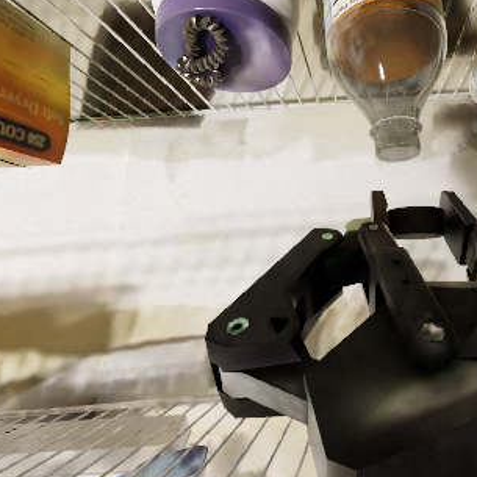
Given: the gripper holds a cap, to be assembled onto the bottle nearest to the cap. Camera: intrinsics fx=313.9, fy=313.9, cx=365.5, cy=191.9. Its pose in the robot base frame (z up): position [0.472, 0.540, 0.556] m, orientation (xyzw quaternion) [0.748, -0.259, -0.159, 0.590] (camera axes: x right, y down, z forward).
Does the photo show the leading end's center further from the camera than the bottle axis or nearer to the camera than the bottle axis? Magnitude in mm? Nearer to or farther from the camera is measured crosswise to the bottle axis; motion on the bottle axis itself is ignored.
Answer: Unclear from this view: probably between 6.0 mm nearer and 4.0 mm further. A closer look or another angle would help.
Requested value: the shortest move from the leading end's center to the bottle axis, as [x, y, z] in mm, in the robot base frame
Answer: [-4.2, 3.9, 0.0]
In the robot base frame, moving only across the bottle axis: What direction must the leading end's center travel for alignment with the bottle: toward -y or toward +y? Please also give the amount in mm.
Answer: 3.9 mm +y
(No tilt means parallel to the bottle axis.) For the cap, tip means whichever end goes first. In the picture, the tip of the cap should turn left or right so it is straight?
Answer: left
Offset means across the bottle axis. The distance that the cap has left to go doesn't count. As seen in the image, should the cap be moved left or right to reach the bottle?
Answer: Left
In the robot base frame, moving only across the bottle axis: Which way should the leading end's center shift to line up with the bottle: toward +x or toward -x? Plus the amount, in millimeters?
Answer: 4.2 mm -x
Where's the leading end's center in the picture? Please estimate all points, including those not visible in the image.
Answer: (414, 211)
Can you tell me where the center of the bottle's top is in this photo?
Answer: (398, 155)
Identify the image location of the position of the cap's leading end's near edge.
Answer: (414, 205)
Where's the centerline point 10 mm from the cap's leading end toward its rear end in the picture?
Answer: (415, 231)
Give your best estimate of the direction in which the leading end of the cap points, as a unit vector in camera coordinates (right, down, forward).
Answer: [-0.01, -0.97, 0.25]
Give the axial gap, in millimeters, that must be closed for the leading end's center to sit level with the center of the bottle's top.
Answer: 31.2 mm
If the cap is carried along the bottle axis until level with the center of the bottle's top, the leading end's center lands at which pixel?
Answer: (408, 154)
